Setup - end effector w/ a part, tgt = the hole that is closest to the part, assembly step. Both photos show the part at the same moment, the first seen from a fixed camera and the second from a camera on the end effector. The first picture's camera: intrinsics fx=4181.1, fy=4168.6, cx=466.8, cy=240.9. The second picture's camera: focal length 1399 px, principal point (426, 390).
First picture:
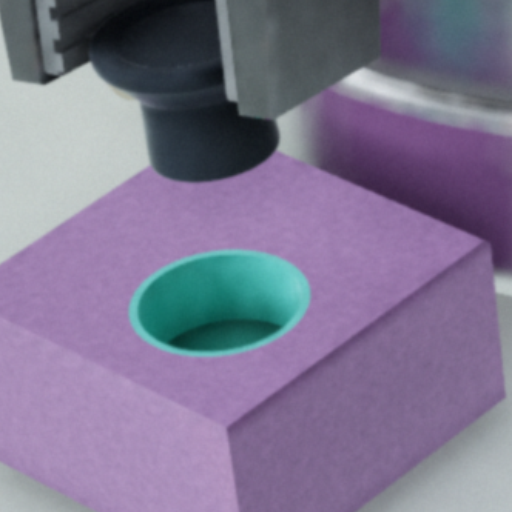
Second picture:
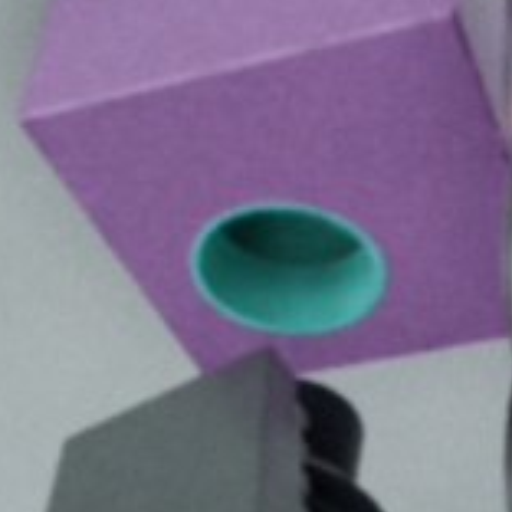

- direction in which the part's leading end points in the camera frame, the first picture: [0.16, 0.86, 0.49]
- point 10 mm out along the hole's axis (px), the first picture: (210, 237)
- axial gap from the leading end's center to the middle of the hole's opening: 22.2 mm
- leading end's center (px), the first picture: (215, 150)
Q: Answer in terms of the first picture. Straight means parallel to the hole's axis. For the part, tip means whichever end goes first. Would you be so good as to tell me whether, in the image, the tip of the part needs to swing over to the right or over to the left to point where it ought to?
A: It needs to swing 3° over to the left.
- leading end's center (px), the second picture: (289, 427)
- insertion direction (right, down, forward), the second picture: [0.03, -0.80, 0.60]
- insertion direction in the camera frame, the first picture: [0.08, 0.82, 0.57]
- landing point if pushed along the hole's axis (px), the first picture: (236, 297)
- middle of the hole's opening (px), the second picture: (287, 271)
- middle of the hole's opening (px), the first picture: (219, 302)
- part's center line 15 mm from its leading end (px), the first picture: (192, 42)
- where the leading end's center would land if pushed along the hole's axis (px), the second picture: (306, 273)
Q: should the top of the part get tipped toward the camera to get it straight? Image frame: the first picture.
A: yes
